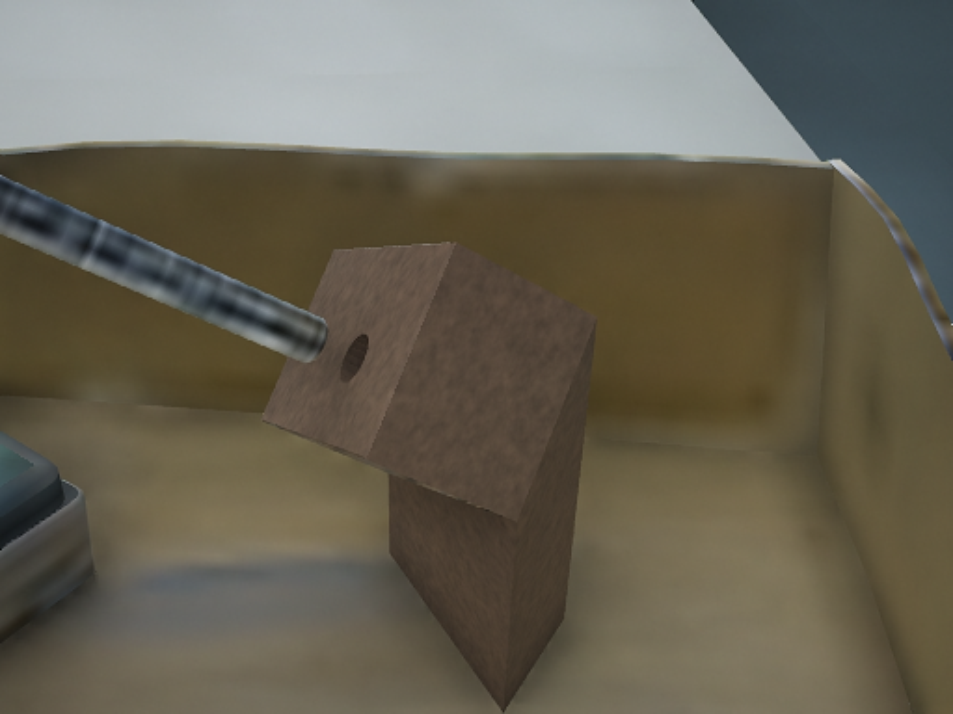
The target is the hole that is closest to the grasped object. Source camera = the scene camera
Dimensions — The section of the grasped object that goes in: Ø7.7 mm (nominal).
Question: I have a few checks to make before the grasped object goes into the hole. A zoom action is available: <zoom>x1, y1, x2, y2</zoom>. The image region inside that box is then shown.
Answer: <zoom>120, 180, 430, 490</zoom>
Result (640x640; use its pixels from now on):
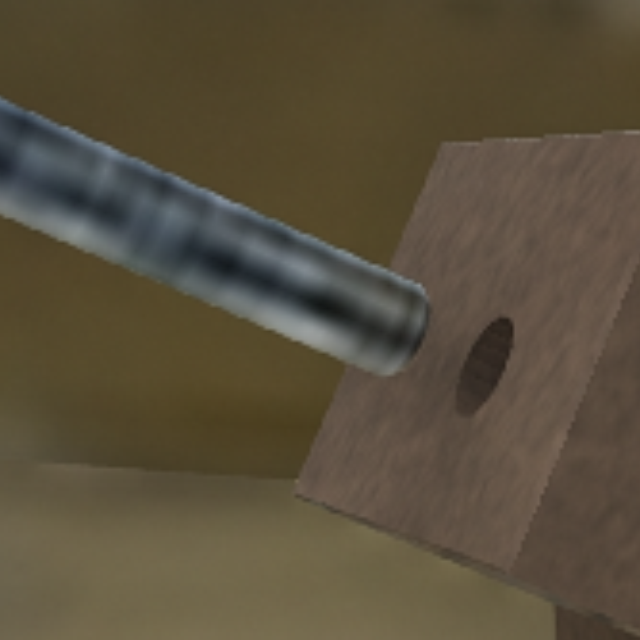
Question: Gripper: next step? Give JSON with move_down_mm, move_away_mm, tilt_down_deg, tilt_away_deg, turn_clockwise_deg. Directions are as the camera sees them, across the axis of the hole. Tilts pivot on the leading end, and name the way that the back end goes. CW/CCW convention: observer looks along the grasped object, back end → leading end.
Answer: {"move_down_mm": -0.1, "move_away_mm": -1.7, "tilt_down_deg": -1, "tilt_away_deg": -4, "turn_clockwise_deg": 0}
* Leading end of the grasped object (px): x=413, y=336
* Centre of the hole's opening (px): x=483, y=366
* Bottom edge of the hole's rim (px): x=460, y=417
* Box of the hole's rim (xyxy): [455, 315, 513, 418]
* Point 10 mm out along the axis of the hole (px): x=373, y=316
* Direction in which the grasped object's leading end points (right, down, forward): [0.84, 0.38, 0.38]
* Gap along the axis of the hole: 5.8 mm
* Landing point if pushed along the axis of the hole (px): x=476, y=365
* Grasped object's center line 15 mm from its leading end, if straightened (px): x=242, y=258
